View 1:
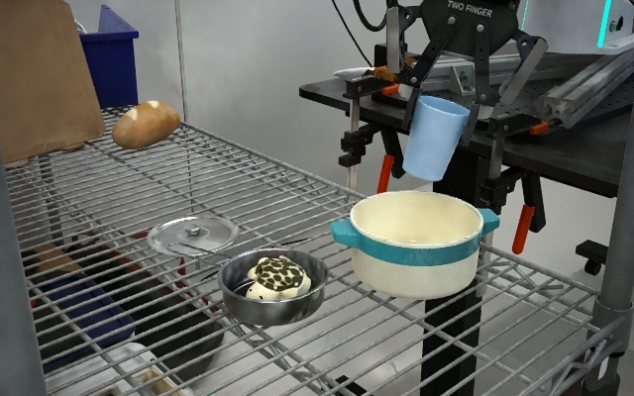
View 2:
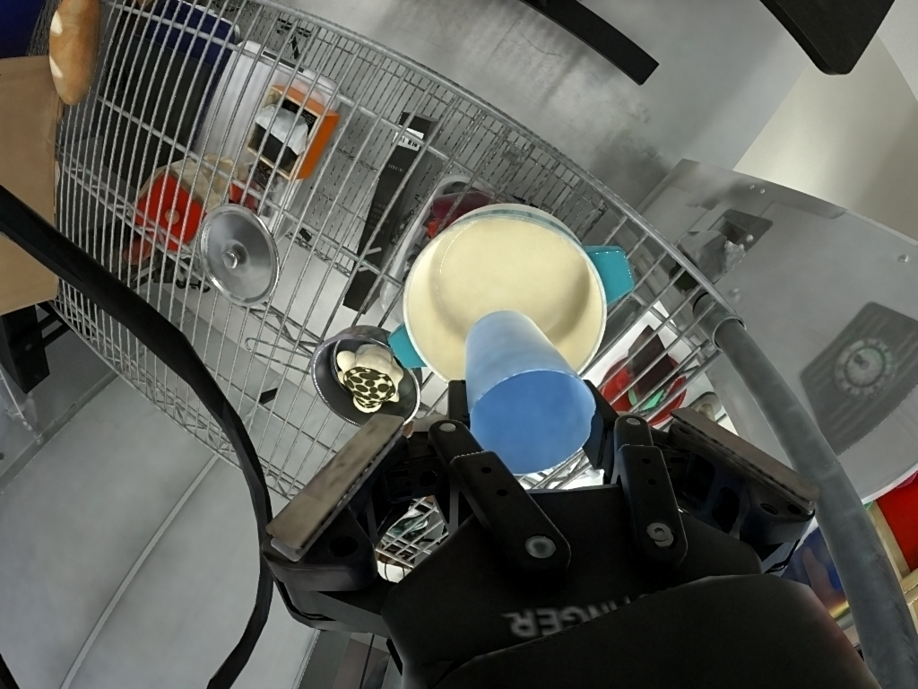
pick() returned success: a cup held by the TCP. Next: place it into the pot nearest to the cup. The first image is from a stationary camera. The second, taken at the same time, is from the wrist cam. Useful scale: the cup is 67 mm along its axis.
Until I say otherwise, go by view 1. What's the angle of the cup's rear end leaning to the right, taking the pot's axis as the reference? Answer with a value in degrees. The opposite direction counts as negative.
14
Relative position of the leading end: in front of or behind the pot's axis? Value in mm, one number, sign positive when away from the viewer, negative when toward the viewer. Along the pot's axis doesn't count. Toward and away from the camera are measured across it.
6.0
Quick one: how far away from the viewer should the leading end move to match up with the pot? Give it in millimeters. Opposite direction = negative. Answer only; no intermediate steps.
-6.0
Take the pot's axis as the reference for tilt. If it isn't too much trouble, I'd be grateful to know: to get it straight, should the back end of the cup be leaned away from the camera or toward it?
Toward
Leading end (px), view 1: x=421, y=173
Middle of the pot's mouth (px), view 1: x=416, y=215
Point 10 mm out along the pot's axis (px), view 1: x=416, y=205
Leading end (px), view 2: x=502, y=344
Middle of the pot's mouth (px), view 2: x=503, y=318
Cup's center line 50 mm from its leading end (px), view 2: x=523, y=401
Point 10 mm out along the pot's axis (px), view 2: x=502, y=326
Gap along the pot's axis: 40.6 mm
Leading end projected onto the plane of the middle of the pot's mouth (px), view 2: x=507, y=309
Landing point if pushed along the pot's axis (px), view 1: x=419, y=213
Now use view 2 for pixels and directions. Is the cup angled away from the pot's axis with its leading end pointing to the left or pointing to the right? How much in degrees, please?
Left, 13°
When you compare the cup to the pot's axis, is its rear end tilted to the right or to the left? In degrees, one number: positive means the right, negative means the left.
13
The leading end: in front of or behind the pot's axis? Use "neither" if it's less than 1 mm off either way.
In front
